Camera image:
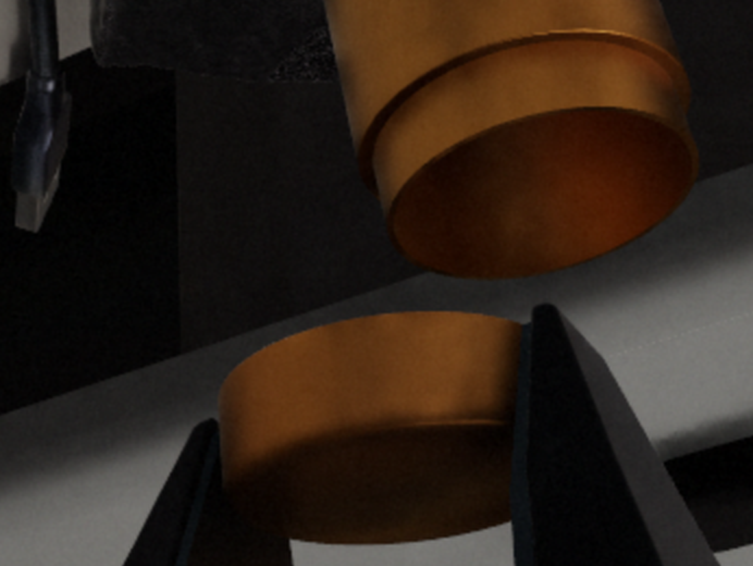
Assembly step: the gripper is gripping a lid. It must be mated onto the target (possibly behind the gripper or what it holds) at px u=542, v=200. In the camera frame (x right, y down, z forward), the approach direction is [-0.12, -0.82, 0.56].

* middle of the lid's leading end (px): [391, 387]
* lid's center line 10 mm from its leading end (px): [404, 488]
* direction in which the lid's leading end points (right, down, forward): [-0.06, -0.85, 0.53]
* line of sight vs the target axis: 60°
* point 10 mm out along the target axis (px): [567, 290]
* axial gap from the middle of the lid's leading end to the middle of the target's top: 14.1 mm
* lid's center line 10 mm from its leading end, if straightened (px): [411, 486]
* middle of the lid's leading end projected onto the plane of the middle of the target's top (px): [366, 261]

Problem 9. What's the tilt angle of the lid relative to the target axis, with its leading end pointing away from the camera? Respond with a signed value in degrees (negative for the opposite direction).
-1

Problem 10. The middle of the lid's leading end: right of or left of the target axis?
left

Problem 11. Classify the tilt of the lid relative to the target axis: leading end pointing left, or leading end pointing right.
right

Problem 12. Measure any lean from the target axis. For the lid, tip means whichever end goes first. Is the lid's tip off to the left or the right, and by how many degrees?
The right, 4°

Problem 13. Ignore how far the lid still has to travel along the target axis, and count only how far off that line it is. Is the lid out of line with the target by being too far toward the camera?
No
